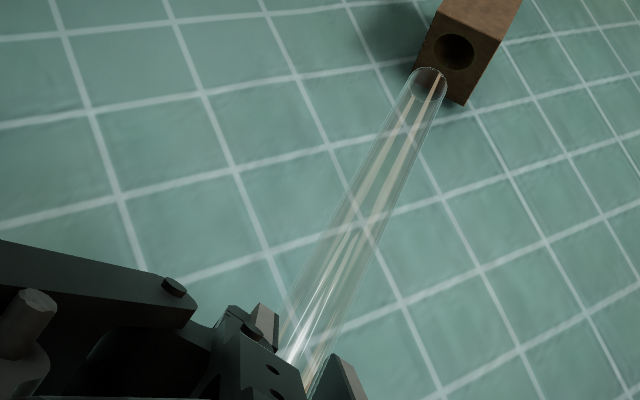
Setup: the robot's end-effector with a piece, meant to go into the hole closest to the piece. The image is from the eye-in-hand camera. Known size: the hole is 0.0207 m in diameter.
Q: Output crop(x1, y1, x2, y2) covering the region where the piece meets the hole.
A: crop(300, 30, 510, 240)
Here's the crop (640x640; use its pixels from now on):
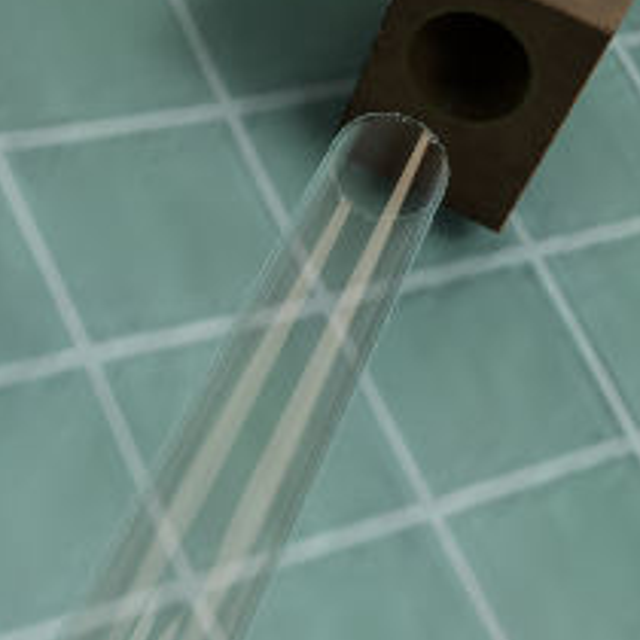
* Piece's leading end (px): x=388, y=167
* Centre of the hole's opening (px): x=468, y=68
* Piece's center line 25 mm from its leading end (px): x=350, y=243
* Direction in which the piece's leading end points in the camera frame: [0.37, -0.61, 0.70]
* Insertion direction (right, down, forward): [0.46, -0.72, 0.52]
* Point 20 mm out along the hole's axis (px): x=424, y=143
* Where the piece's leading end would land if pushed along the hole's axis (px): x=419, y=115
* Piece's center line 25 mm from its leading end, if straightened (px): x=330, y=265

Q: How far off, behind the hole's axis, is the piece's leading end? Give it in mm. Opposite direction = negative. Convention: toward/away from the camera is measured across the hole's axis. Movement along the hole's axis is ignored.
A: 13.3

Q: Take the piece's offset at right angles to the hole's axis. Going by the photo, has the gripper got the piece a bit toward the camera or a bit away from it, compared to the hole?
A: A bit away from the camera, 13.3 mm.

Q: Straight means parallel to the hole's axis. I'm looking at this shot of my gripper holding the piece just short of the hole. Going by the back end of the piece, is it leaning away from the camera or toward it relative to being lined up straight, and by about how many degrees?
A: Toward the camera, 13°

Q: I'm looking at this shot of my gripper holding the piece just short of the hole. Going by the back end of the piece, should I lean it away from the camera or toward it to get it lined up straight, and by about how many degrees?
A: Away from the camera, 13°

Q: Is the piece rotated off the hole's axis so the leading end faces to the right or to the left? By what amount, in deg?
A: 2 degrees left

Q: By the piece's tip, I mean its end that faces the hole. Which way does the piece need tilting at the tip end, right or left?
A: Right

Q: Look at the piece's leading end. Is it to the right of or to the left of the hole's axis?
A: Left
